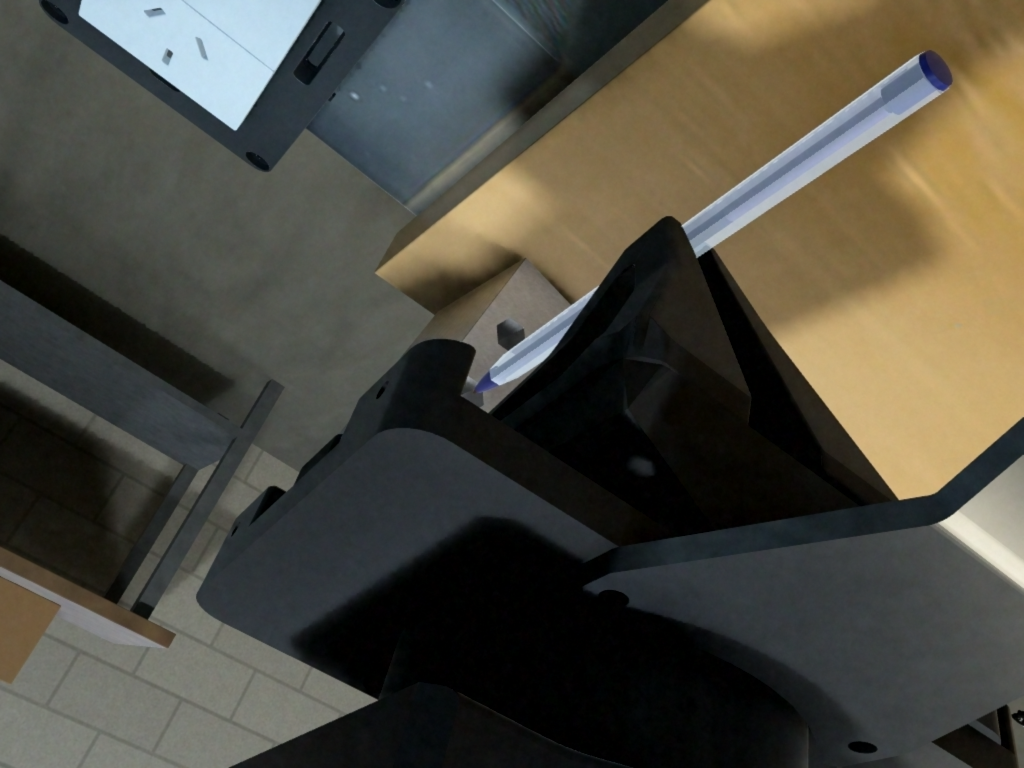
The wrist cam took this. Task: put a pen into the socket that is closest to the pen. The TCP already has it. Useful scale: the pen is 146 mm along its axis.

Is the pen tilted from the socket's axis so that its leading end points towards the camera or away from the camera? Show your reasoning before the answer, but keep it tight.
Leading end at (473, 392)
50 mm back along its center line: (578, 319)
If it were straight, that would be at (581, 345)
The difference has a component of 9.2 px away from the camera
At about 3.18 px/mm, that's 9.2 / 3.18 = 2.9 mm
Its back end leans asin(2.9 / 50) = 3° that way, so its leading end points towards the camera
Answer: towards
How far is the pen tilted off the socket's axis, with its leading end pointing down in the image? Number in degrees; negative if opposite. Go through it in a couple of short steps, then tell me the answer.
Leading end at (473, 392)
50 mm back along its center line: (578, 319)
If it were straight, that would be at (581, 345)
The difference has a component of 25.7 px up in the image
At about 4.21 px/mm, that's 25.7 / 4.21 = 6.1 mm
Its back end leans asin(6.1 / 50) = 7° that way, so its leading end points down in the image
Answer: 7
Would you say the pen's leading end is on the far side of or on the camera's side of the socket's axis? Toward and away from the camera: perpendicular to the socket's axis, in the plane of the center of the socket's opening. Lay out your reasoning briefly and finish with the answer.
Leading end at (473, 392), socket at (468, 394)
Gap along the axis ≈ 6.7 mm
Pushed straight in, it lands at (462, 397)
Its miss has a component of 6.5 px towards the camera
Scale that way ≈ 2.92 px/mm
Offset = 6.5 / 2.92 = 2.2 mm
Answer: camera's side
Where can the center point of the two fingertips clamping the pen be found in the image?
(669, 248)
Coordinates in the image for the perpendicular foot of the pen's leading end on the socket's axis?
(480, 389)
